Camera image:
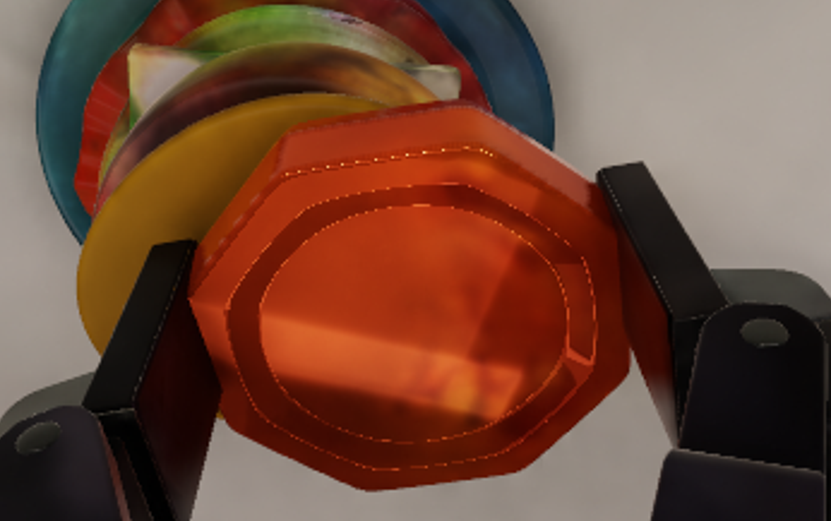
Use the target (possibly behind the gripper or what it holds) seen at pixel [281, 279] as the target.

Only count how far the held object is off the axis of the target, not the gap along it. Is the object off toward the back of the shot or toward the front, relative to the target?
Toward the front
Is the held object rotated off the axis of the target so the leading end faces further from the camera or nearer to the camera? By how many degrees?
0.4° further
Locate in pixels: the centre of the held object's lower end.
(411, 276)
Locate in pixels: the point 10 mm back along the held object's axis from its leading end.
(413, 317)
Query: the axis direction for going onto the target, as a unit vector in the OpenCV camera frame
[-0.03, -0.49, 0.87]
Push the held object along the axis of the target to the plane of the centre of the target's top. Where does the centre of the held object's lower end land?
(410, 273)
